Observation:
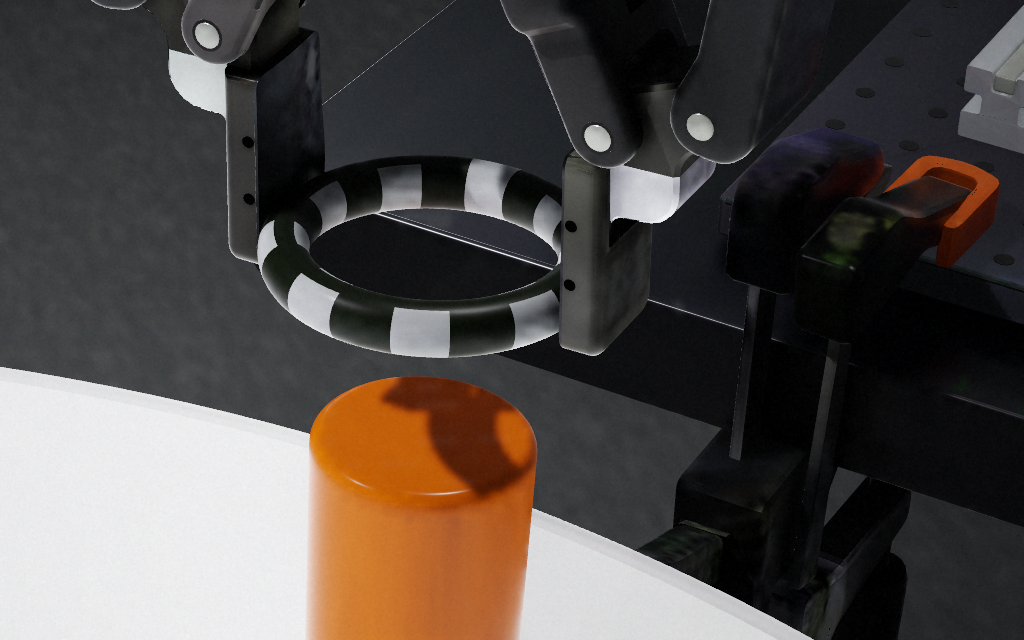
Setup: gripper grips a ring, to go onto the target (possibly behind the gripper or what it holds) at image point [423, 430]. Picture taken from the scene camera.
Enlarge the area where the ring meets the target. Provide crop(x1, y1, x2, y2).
crop(180, 60, 650, 530)
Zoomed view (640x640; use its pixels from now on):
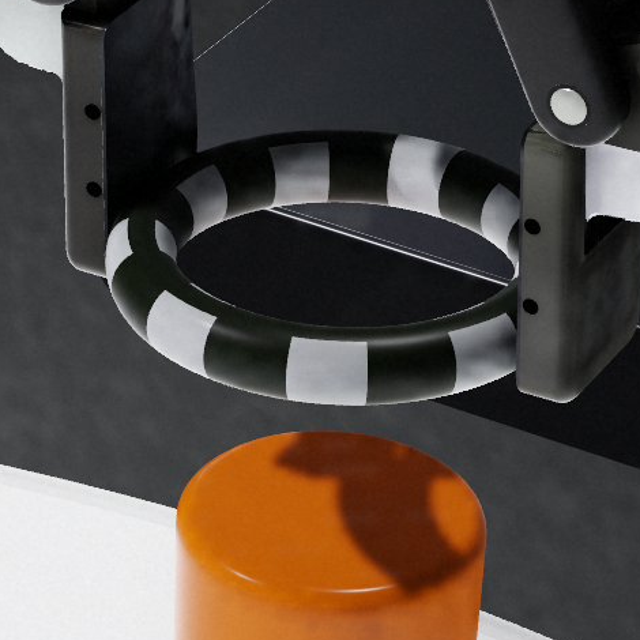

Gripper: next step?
Shift the ring 2.0 mm farther from the camera. Then guide it straight on.

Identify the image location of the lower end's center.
[344, 295]

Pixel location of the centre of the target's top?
[332, 503]

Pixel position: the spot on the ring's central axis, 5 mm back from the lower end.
[345, 261]

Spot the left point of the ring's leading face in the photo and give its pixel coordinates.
[115, 286]

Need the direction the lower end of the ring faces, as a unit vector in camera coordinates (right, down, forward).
[-0.04, 0.86, 0.50]

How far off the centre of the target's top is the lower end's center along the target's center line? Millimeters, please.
32.8 mm

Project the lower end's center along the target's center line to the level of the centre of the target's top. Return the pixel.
[332, 512]
